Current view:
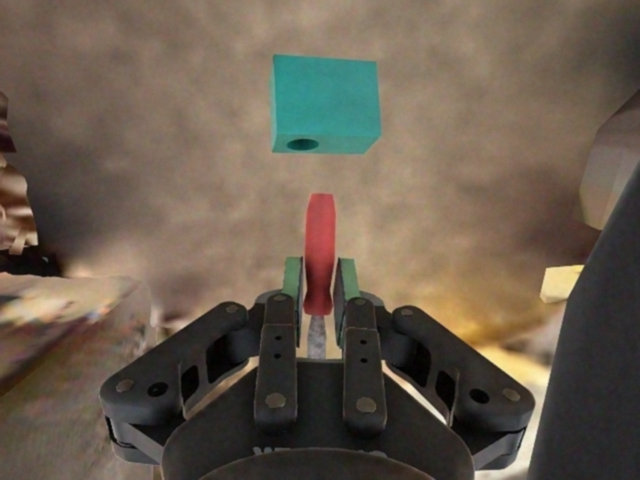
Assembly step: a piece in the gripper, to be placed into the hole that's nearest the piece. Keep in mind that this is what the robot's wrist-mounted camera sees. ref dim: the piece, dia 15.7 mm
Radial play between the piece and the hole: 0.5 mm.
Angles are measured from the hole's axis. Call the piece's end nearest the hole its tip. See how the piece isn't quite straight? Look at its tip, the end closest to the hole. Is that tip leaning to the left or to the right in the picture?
Right
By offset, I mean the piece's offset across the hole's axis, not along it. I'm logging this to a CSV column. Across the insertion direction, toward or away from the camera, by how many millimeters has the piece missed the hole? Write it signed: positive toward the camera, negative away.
-6.3
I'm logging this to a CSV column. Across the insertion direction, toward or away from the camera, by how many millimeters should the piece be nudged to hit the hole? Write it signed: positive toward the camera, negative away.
6.3
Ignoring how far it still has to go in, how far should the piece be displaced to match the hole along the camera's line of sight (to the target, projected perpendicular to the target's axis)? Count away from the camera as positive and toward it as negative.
-6.3 mm
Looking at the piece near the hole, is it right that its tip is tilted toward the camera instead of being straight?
Yes
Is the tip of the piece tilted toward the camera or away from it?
toward
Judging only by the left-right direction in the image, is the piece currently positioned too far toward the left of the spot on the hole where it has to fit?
No
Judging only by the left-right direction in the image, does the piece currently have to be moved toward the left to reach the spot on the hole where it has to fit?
Yes
